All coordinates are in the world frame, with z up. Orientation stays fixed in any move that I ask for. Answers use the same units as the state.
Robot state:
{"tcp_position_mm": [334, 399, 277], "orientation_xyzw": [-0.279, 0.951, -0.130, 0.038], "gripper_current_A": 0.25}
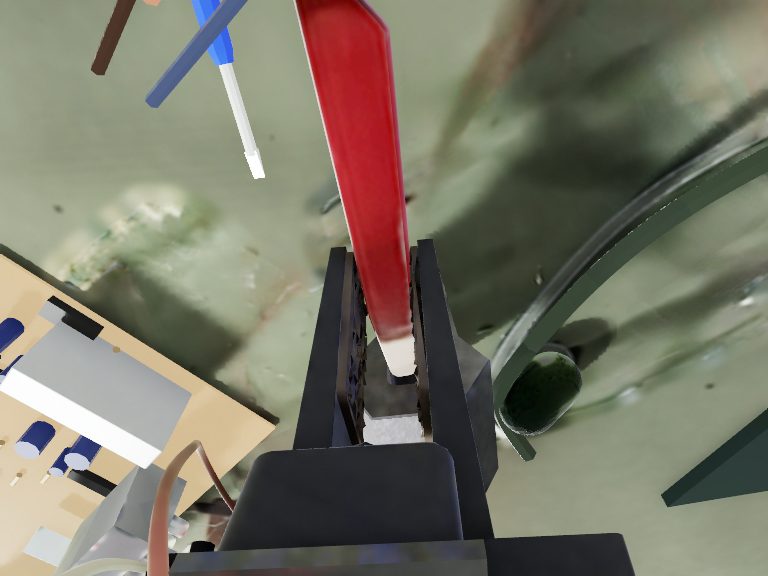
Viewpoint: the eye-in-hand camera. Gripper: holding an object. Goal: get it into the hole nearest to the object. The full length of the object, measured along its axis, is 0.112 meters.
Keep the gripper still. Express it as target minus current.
[0, 0, 0]
